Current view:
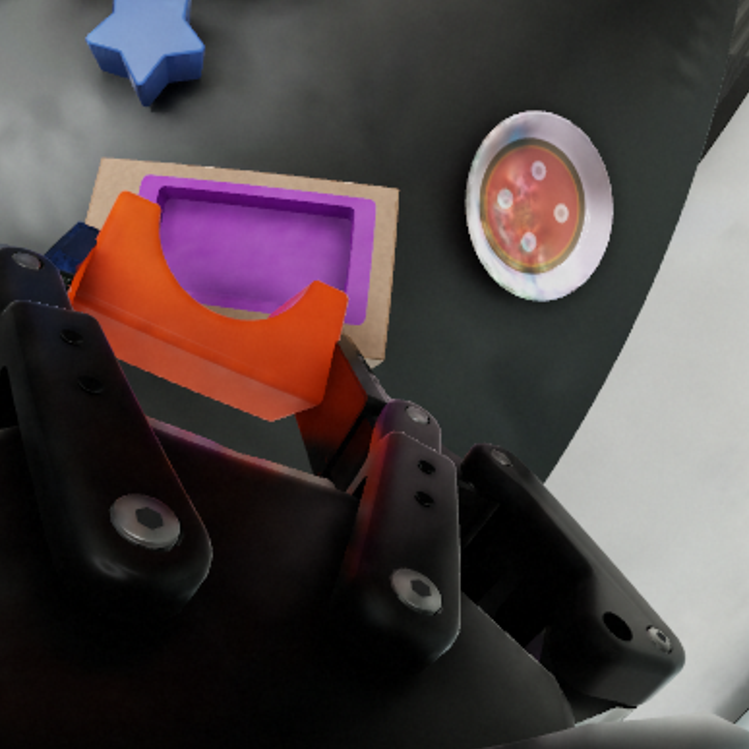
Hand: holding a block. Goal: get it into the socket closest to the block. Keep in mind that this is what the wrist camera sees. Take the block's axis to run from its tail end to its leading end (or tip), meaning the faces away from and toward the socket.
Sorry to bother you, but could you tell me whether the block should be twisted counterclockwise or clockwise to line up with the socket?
Counterclockwise

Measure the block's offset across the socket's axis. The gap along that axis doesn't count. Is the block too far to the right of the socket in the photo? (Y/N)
N

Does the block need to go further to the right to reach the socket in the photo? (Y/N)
Y

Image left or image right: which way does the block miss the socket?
Image left

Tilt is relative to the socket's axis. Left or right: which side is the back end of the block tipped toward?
Right

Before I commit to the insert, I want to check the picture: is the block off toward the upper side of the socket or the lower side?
It's off toward the lower side in the picture.

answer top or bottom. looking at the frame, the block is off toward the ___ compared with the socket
bottom

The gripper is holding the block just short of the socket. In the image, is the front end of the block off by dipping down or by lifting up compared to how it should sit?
down
